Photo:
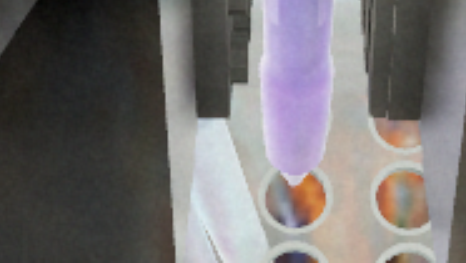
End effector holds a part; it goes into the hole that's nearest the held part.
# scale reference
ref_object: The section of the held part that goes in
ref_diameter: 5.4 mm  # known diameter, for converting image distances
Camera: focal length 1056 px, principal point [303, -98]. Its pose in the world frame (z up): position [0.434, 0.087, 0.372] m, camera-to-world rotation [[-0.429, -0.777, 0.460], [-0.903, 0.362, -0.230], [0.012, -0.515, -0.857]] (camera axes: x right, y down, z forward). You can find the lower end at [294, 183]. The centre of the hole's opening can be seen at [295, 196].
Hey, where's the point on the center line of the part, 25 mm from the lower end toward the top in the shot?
[295, 123]

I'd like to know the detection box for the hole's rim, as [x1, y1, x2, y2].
[264, 165, 326, 227]

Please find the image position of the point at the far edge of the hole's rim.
[296, 164]

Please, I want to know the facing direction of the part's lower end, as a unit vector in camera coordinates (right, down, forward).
[-0.02, 0.61, 0.79]

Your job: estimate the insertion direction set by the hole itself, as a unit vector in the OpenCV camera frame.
[-0.01, 0.51, 0.86]

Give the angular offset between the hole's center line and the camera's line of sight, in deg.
15.4

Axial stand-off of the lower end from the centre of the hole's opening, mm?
0.7 mm

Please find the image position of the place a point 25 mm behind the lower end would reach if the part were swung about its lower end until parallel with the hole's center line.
[295, 139]

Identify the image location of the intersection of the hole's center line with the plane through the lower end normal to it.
[295, 194]

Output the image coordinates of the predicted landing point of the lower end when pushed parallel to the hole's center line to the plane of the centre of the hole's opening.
[294, 184]

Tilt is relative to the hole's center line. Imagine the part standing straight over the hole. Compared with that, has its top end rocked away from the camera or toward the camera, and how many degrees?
Away from the camera, 6.5 degrees.

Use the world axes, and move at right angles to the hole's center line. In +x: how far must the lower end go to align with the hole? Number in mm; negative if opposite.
-2.0

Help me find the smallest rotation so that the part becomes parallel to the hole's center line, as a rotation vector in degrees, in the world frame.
[-3, -6, 0]

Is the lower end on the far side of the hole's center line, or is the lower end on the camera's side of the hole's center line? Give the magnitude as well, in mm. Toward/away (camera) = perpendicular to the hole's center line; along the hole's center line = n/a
2.1 mm to the far side

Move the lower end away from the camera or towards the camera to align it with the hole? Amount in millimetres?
2.1 mm towards

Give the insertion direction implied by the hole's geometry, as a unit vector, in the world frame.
[0.00, 0.00, -1.00]
